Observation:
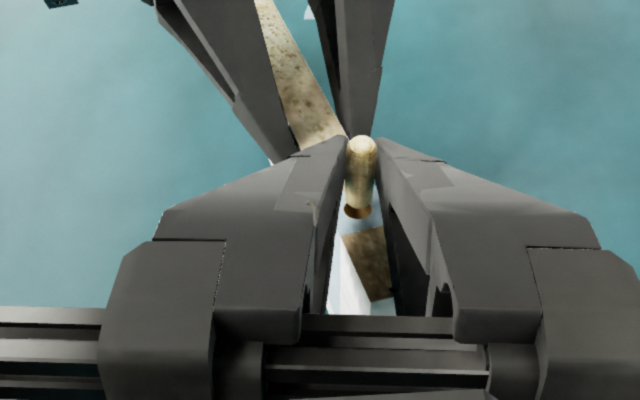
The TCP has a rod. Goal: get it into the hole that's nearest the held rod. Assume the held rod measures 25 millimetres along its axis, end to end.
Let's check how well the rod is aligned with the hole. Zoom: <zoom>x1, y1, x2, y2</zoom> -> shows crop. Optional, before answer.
<zoom>280, 100, 430, 250</zoom>
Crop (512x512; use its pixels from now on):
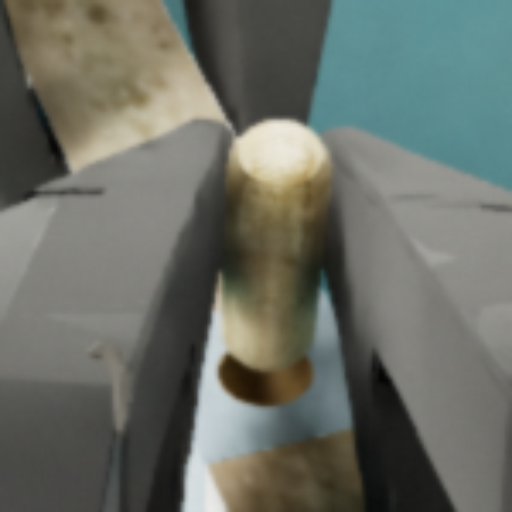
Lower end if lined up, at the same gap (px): (265, 357)
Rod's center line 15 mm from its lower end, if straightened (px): (268, 202)
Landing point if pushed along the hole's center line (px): (267, 355)

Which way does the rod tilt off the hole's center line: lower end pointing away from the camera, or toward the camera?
Away

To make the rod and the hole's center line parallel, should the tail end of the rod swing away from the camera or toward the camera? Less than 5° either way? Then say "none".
Away

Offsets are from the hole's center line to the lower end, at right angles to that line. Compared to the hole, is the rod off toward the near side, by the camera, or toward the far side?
Toward the far side, 2 mm.

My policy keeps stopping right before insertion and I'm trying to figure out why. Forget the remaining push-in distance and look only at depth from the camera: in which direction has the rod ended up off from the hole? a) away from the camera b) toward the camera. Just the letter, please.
a
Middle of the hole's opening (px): (265, 372)

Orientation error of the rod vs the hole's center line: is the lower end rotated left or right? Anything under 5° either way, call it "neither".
neither

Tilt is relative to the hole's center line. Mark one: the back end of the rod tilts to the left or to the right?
right
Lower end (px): (267, 339)
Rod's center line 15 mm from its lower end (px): (274, 231)
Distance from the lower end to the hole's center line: 2 mm
